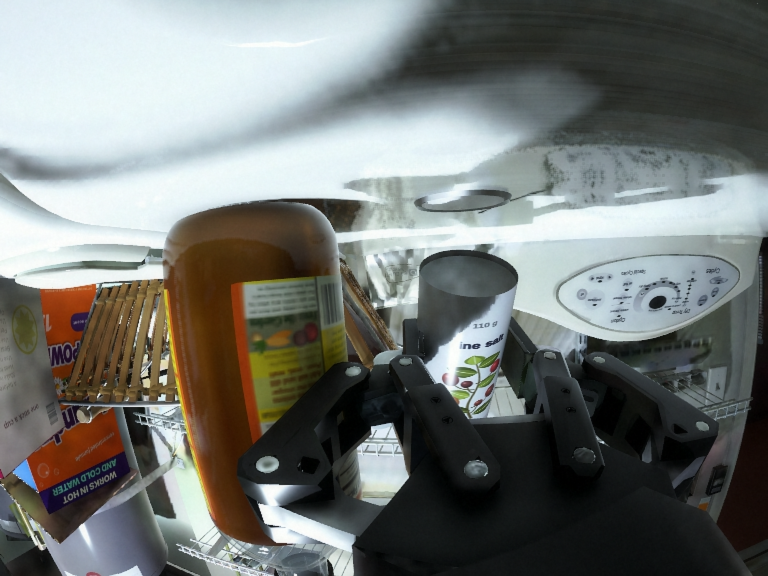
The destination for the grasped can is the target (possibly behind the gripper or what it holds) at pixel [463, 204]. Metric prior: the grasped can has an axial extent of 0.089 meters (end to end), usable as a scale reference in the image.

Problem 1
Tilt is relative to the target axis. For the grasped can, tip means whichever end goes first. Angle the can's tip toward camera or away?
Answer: away
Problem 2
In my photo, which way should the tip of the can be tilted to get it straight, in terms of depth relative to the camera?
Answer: Away from the camera
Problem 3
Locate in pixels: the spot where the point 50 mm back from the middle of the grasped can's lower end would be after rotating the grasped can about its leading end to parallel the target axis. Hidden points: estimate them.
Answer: (473, 390)
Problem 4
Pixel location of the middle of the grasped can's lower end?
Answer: (469, 270)
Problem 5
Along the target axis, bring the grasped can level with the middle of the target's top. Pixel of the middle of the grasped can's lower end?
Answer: (464, 203)
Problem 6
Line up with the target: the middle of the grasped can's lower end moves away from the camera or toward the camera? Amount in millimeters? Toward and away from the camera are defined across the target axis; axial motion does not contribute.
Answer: Unclear from this view: probably between 5.0 mm toward and 6.0 mm away. I'd look again from closer, or from another side.
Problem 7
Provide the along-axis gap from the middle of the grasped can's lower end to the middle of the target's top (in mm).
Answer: 27.1 mm
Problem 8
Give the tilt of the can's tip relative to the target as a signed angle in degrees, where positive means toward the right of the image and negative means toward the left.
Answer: +8°
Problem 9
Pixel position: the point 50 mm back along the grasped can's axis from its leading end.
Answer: (457, 363)
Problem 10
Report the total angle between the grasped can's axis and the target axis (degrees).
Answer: 28 degrees
